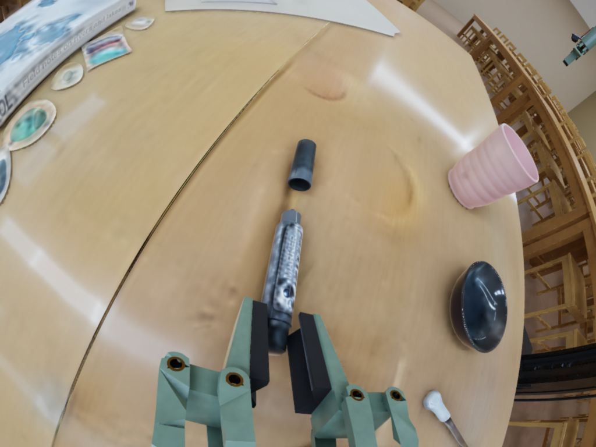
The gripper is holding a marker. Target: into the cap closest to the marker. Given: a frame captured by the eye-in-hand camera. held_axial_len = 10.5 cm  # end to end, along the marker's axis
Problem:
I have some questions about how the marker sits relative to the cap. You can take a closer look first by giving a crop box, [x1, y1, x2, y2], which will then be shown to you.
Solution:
[250, 150, 370, 270]
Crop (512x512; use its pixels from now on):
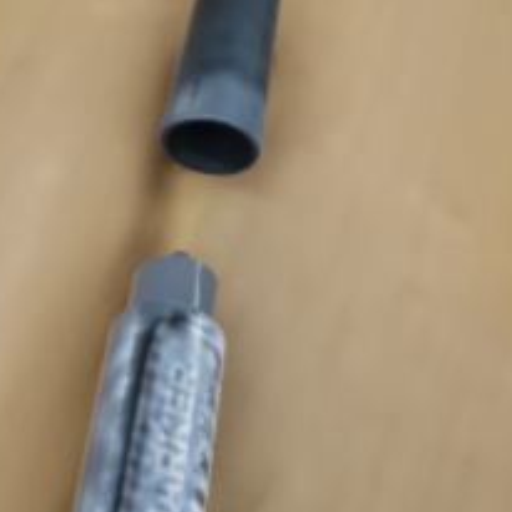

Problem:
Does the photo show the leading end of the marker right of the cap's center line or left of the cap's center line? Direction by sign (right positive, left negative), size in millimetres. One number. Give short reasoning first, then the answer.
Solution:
Leading end at (181, 253), cap at (210, 147)
Gap along the axis ≈ 21.9 mm
Pushed straight in, it lands at (201, 151)
Its miss has a component of 8.1 px left
Scale that way ≈ 5.46 px/mm
Offset = 8.1 / 5.46 = 1.5 mm
So: -1.5

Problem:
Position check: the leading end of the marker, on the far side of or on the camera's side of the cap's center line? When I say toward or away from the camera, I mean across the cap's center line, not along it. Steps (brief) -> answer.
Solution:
Leading end at (181, 253), cap at (210, 147)
Gap along the axis ≈ 21.9 mm
Pushed straight in, it lands at (201, 151)
Its miss has a component of 5.7 px away from the camera
Scale that way ≈ 3.07 px/mm
Offset = 5.7 / 3.07 = 1.9 mm
So: Far side

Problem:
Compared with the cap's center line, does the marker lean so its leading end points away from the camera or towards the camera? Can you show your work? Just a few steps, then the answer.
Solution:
If it were straight, the marker would be seen about 61° from end-on
It's seen about 46° from end-on
Its rear end leans 61 - 46 = 15° towards the camera, so its leading end points away from the camera
So: Away
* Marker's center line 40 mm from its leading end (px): (150, 442)
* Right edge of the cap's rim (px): (253, 156)
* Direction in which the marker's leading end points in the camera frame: [0.10, -0.75, 0.65]
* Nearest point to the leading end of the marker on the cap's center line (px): (190, 250)
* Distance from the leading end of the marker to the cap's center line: 2.4 mm
